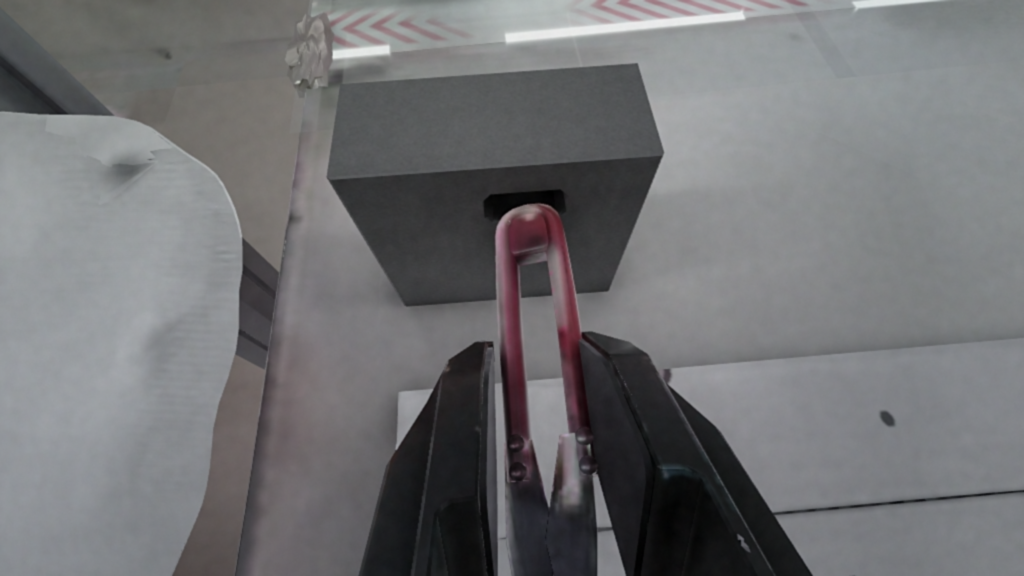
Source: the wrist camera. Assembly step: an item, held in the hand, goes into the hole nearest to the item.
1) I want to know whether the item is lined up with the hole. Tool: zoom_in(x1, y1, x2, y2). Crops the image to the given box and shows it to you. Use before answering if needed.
zoom_in(380, 150, 690, 460)
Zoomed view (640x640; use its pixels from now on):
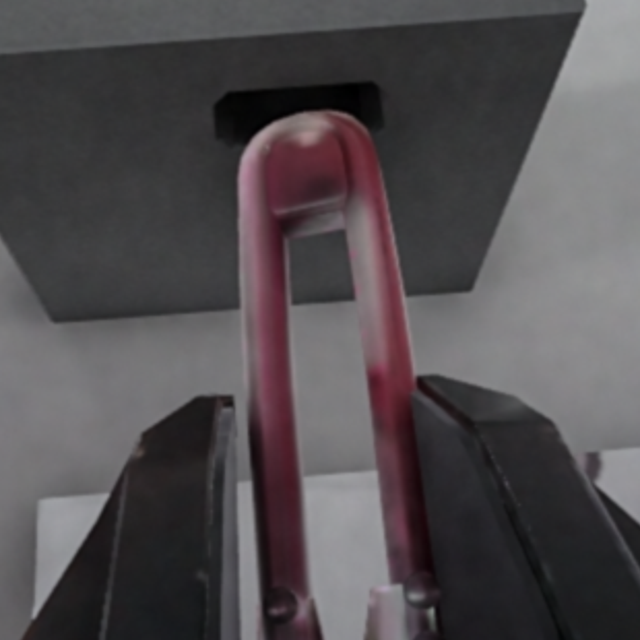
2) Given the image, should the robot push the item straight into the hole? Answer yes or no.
No. Roll the item 13° clockwise, as seen from its tail end. Then guide it straight in.
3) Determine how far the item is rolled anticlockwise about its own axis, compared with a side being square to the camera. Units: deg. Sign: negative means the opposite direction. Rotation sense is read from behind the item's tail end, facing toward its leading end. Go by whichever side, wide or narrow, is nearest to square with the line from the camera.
10
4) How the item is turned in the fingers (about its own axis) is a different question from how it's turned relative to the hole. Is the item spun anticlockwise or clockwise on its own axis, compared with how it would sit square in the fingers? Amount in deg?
Anticlockwise, 13°
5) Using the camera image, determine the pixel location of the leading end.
[305, 123]
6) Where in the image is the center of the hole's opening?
[300, 117]
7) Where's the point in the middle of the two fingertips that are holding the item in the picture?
[325, 400]
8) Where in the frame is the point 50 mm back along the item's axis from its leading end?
[338, 478]
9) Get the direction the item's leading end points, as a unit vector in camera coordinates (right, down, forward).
[-0.06, -0.89, 0.46]
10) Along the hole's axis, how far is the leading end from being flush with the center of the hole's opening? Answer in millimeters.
1 mm
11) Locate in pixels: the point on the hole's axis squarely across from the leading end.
[300, 124]
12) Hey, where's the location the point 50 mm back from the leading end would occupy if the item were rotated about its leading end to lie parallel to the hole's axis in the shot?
[344, 480]
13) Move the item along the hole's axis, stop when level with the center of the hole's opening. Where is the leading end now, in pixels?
[304, 116]
